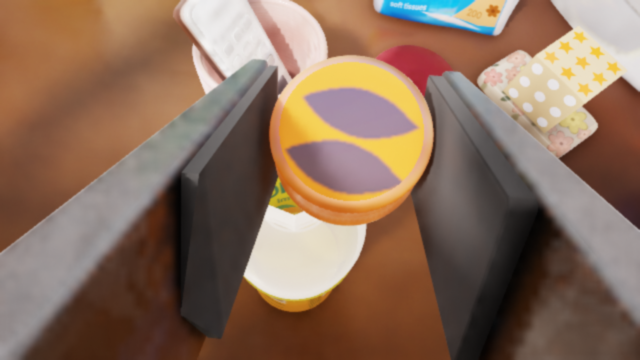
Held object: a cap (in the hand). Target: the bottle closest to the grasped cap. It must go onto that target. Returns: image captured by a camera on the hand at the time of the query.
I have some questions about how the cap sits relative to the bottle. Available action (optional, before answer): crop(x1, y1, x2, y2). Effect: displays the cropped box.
crop(220, 30, 500, 310)
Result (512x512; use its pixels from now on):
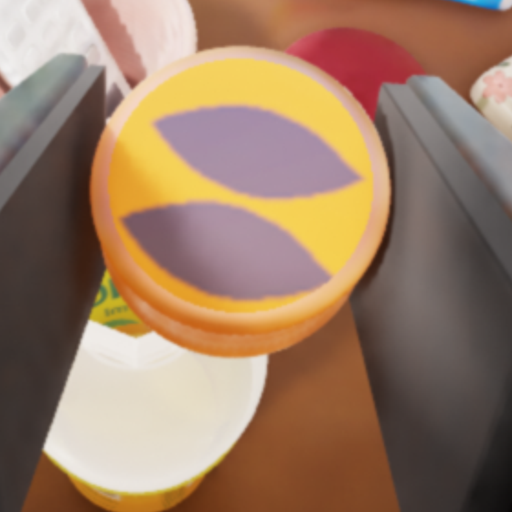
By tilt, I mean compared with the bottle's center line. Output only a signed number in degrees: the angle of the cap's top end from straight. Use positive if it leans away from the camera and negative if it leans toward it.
-10
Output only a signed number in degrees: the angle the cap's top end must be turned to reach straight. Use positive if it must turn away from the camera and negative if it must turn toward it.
10
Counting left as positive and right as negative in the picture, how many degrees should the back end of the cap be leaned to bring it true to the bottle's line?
-4°
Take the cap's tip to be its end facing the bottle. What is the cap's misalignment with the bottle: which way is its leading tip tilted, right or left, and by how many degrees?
Right, 4 degrees
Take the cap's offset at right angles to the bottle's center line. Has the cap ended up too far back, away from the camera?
No
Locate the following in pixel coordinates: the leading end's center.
(232, 227)
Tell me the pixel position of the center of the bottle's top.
(136, 267)
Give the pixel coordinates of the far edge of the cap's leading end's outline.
(246, 105)
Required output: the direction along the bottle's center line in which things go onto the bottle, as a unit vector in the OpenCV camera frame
[-0.06, 0.33, 0.94]
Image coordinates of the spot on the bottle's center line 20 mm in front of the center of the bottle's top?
(135, 222)
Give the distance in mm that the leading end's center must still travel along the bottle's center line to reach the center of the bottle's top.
32.5 mm
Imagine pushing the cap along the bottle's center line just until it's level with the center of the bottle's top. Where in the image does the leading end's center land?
(209, 300)
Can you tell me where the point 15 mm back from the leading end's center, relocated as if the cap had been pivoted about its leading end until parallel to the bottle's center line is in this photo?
(249, 174)
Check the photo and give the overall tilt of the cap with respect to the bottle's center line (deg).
11°
